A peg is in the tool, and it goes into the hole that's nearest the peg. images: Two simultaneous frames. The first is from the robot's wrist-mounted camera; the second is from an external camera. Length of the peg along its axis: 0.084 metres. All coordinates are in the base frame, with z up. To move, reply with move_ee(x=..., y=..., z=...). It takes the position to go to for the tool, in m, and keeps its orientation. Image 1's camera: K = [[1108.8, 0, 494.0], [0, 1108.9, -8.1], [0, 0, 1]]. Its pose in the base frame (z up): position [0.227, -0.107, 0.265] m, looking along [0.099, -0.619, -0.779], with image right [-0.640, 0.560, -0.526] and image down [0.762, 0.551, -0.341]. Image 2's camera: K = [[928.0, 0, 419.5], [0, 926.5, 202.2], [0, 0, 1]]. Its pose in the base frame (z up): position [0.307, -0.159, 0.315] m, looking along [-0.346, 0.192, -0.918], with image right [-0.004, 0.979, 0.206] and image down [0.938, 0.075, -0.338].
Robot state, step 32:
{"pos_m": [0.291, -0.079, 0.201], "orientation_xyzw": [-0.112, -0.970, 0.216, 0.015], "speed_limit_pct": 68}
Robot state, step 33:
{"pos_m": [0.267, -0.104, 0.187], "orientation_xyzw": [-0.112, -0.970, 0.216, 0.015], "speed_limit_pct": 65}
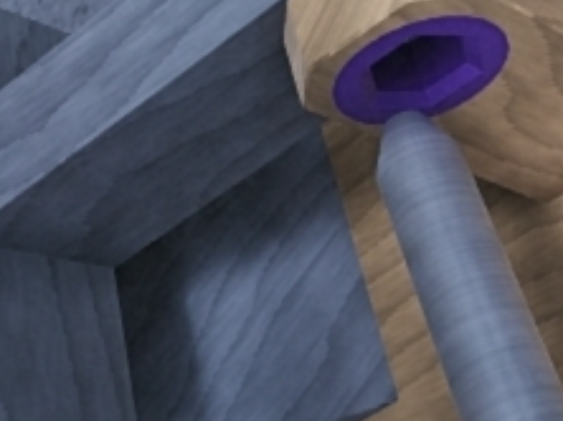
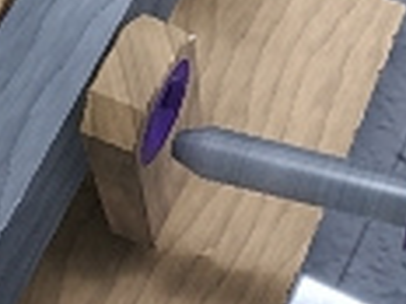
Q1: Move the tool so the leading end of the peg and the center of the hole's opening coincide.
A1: move_ee(x=0.262, y=-0.106, z=0.187)
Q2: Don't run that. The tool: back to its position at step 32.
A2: move_ee(x=0.291, y=-0.079, z=0.201)
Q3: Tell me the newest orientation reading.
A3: [-0.112, -0.970, 0.216, 0.015]
